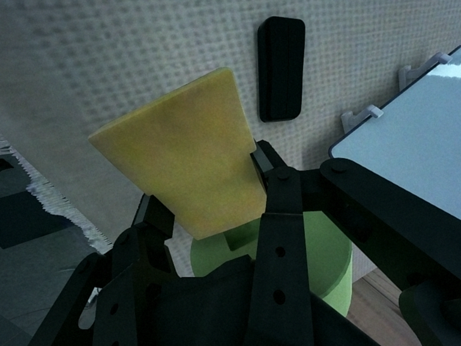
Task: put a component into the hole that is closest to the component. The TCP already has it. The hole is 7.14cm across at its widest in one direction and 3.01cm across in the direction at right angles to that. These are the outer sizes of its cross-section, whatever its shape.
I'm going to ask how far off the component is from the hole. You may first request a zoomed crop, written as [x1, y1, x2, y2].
[100, 60, 380, 340]
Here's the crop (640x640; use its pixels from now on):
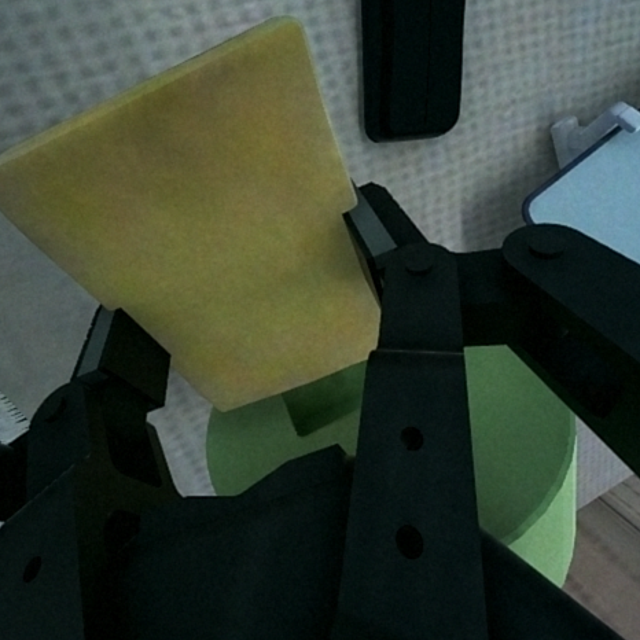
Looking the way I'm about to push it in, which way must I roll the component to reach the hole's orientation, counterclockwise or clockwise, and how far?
Counterclockwise, 15°.
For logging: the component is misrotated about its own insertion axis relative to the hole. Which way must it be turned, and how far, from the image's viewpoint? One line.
counterclockwise 15 degrees
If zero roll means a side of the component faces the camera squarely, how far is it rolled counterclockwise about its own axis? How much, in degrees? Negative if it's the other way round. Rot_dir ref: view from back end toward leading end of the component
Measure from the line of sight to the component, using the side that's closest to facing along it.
-16
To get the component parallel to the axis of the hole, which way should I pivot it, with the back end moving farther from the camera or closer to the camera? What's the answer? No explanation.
farther
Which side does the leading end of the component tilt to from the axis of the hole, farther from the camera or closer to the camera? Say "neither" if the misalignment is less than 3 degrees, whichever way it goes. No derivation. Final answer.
farther
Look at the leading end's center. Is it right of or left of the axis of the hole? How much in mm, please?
20 mm left
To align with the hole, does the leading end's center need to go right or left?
right
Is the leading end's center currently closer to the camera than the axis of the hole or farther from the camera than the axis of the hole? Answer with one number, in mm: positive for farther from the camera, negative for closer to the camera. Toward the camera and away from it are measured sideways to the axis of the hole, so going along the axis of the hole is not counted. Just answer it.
-6
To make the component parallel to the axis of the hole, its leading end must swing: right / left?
left
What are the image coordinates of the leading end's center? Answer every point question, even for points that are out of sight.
(303, 352)
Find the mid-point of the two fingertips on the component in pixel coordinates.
(243, 249)
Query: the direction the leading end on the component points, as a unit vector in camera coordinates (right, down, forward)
[0.36, 0.72, 0.59]
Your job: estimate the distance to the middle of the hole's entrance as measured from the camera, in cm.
15.5 cm
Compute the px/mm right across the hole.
2.3
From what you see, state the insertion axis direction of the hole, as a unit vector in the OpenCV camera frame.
[0.29, 0.89, 0.35]
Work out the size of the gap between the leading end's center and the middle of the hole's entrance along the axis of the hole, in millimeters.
24
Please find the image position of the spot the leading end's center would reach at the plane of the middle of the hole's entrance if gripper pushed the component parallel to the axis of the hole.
(320, 398)
